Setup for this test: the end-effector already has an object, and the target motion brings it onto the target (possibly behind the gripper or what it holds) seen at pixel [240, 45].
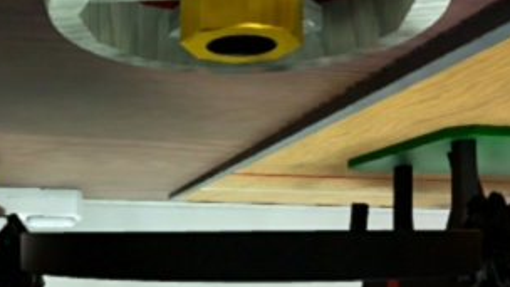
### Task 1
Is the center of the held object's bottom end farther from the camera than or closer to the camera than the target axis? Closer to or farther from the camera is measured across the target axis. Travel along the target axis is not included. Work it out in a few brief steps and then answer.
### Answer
Leading end at [240, 230], target at [240, 45]
Gap along the axis ≈ 30.9 mm
Pushed straight on, it lands at [240, 49]
Its miss has a component of 3.7 px farther from the camera
Scale that way ≈ 1.82 px/mm
Offset = 3.7 / 1.82 = 2.0 mm
Answer: Farther
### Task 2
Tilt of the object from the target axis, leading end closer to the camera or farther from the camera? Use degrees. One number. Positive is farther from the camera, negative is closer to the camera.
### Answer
-3
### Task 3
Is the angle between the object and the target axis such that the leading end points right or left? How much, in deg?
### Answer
Left, 1 deg
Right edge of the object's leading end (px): [468, 229]
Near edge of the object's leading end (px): [240, 230]
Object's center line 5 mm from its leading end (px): [240, 260]
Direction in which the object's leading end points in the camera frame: [-0.01, -1.00, 0.04]
